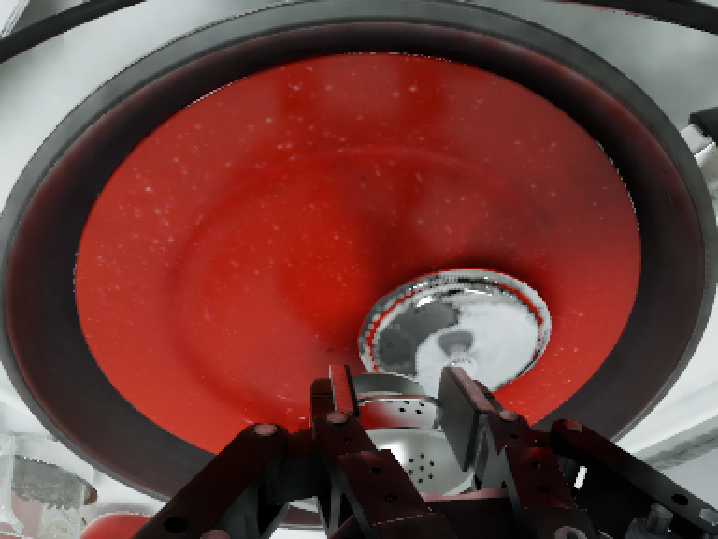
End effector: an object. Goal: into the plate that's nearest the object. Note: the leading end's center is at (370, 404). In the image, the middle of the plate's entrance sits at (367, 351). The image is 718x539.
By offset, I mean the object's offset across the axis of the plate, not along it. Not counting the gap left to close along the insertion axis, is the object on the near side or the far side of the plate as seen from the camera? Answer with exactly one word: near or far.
far
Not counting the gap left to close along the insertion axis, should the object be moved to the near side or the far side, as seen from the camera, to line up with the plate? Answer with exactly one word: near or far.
near
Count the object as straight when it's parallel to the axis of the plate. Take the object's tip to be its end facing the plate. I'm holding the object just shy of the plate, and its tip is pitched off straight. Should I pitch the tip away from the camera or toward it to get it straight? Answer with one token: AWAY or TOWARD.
AWAY
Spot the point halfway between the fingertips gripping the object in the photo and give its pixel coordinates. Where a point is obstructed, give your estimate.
(392, 390)
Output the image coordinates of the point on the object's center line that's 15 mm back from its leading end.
(372, 431)
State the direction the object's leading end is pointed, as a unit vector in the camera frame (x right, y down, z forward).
[0.00, -0.80, 0.59]
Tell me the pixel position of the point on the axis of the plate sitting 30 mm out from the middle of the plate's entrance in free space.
(373, 408)
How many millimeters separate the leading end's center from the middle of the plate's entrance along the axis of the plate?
6.7 mm
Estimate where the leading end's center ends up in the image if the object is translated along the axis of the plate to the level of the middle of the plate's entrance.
(368, 393)
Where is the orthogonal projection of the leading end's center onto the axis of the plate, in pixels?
(369, 363)
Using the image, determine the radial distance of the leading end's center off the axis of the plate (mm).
33.1
